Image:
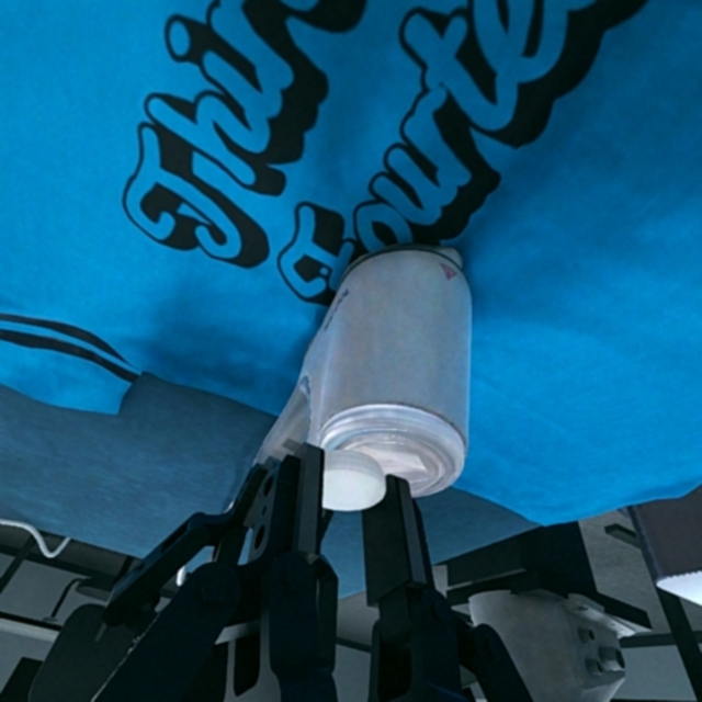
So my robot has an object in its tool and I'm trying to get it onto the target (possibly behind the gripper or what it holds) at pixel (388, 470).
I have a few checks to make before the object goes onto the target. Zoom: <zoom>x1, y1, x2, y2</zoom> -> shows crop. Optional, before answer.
<zoom>170, 320, 490, 640</zoom>
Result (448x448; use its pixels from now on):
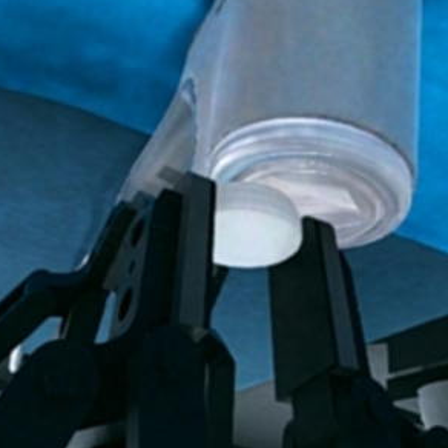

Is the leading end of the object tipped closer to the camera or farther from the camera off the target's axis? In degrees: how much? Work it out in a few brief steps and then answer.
If it were straight, the object would be seen about 62° from end-on
It's seen about 60° from end-on
Its back end leans 62 - 60 = 2° closer to the camera, so its leading end points farther from the camera
Final answer: farther, 2°

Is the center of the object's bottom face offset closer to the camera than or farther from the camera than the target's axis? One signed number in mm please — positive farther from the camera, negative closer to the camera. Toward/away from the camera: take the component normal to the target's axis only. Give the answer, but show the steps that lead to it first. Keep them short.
Leading end at [243, 210], target at [305, 211]
Gap along the axis ≈ 3.7 mm
Pushed straight on, it lands at [246, 197]
Its miss has a component of 4.6 px closer to the camera
Scale that way ≈ 1.87 px/mm
Offset = 4.6 / 1.87 = 2.5 mm
Final answer: -2.5

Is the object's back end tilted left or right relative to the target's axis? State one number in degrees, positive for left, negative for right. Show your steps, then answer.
Leading end at [243, 210]
10 mm back along its center line: [242, 246]
If it were straight, that would be at [237, 247]
The difference has a component of 4.1 px right
At about 3.99 px/mm, that's 4.1 / 3.99 = 1.0 mm
Its back end leans asin(1.0 / 10) = 6° that way, so its leading end points left
Final answer: -6

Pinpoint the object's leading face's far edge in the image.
[242, 236]

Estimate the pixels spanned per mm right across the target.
3.7

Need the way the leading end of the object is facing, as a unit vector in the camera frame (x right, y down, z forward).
[0.03, -0.67, 0.74]

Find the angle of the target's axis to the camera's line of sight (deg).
61°

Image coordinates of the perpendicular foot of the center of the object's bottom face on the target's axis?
[304, 224]
